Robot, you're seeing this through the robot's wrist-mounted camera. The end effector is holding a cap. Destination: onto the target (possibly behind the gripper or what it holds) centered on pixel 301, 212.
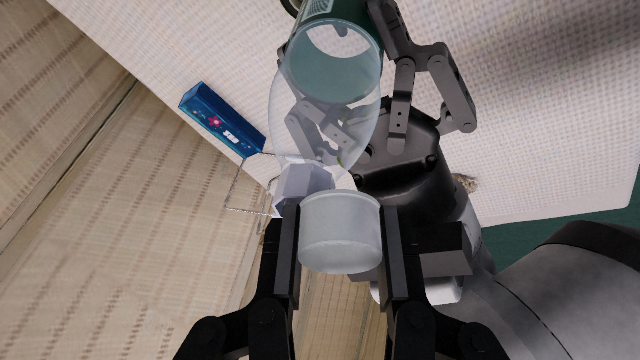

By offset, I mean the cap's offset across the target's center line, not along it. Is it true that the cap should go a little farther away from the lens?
Yes
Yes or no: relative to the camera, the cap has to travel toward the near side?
No
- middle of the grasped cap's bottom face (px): (339,210)
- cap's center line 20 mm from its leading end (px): (339,257)
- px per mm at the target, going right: 2.2
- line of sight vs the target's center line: 61 deg
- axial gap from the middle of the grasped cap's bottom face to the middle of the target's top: 2.6 mm
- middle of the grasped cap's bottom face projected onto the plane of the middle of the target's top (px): (340,205)
